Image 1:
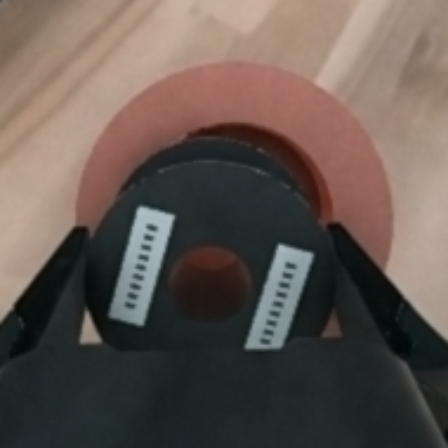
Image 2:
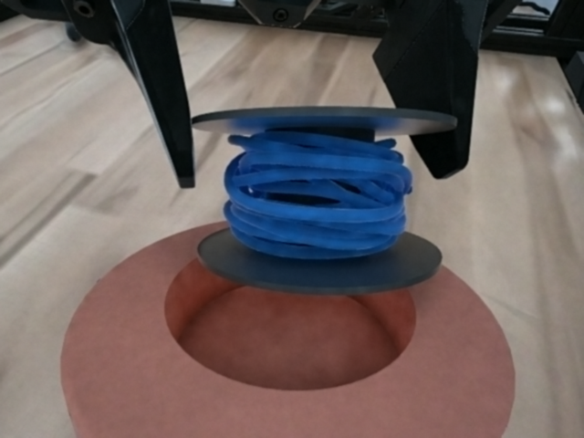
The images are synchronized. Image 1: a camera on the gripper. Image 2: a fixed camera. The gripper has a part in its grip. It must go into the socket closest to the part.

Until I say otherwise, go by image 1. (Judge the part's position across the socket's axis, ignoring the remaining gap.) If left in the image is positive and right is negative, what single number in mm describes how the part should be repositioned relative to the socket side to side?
-8.6 mm
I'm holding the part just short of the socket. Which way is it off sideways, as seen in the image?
Left.
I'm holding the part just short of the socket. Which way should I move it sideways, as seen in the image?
Right.
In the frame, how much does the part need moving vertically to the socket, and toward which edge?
4.5 mm, toward the top edge
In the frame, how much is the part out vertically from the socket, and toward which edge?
4.5 mm, toward the bottom edge
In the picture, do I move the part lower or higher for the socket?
Move it higher in the picture.
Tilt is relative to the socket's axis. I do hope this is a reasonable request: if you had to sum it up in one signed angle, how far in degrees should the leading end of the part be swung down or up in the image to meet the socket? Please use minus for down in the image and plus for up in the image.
-11°
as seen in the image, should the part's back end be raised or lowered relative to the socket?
it should be raised.
